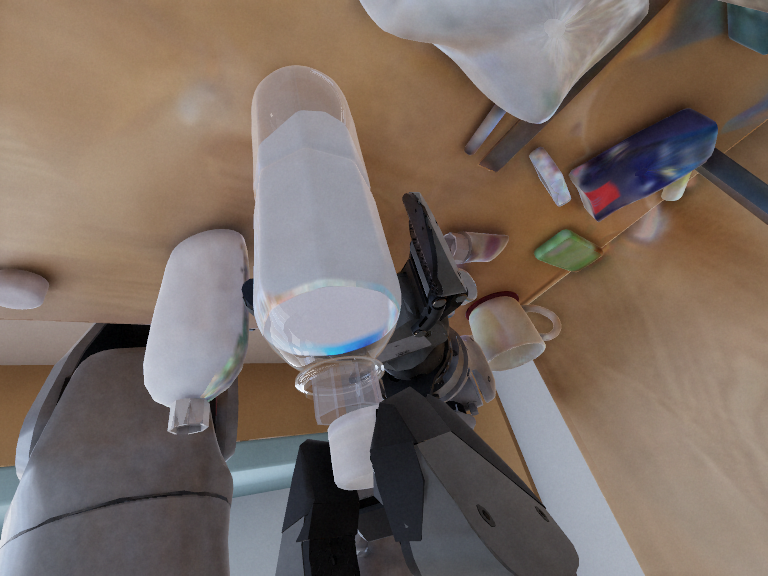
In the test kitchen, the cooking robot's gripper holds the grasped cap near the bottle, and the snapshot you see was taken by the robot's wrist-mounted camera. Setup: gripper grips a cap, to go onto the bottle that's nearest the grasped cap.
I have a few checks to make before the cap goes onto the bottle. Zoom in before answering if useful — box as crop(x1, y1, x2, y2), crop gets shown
crop(270, 320, 460, 510)
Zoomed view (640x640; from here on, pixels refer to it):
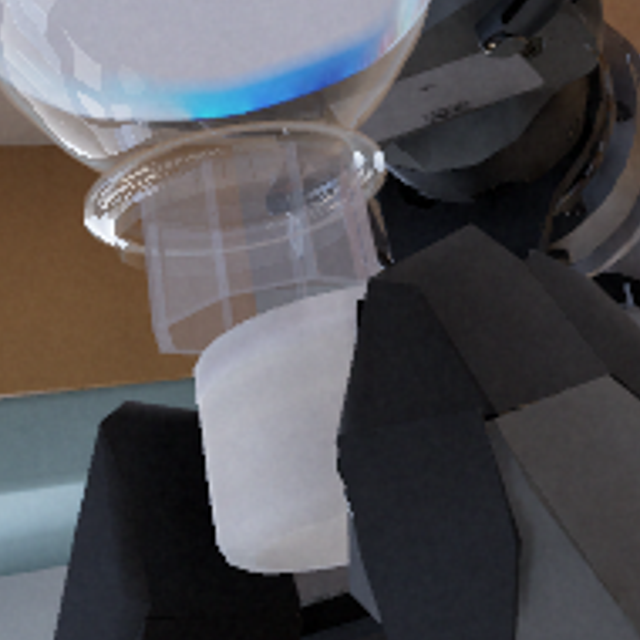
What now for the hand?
Swing the cap's rear end 4° away from the camera, pivoting on its leading end. Move the cap 7 mm left. Then push it straight on.
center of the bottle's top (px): (270, 318)
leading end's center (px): (343, 341)
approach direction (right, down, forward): [-0.21, -0.80, 0.56]
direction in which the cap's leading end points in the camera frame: [-0.21, -0.76, 0.61]
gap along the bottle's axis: 4 mm
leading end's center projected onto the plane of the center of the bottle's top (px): (336, 304)
